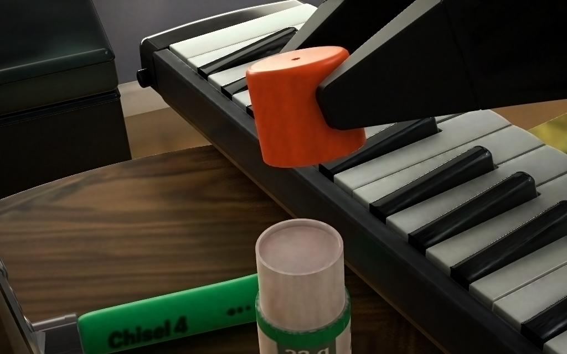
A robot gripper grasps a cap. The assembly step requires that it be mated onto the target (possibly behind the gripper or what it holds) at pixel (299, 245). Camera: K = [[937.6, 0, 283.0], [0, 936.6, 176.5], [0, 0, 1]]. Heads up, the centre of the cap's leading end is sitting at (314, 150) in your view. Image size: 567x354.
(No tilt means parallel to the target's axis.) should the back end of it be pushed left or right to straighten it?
right

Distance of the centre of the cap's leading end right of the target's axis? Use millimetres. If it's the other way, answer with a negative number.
5.2

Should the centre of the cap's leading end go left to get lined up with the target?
Yes

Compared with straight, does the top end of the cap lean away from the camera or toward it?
away

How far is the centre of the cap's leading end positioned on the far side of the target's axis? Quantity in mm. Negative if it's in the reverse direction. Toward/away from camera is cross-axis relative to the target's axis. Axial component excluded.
4.5

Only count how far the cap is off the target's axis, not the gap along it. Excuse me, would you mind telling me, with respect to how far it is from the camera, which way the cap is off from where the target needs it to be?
Too far from the camera

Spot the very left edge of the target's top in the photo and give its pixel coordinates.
(254, 248)

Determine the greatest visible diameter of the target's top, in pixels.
89 px

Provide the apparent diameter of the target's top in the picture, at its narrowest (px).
57 px

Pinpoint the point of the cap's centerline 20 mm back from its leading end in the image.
(298, 71)

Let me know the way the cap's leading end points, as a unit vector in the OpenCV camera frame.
[0.20, 0.94, 0.29]

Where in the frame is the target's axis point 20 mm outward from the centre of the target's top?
(295, 183)

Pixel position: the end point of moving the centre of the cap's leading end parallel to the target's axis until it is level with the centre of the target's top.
(318, 233)

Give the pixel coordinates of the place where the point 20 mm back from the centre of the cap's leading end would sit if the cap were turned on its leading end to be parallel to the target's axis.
(311, 79)
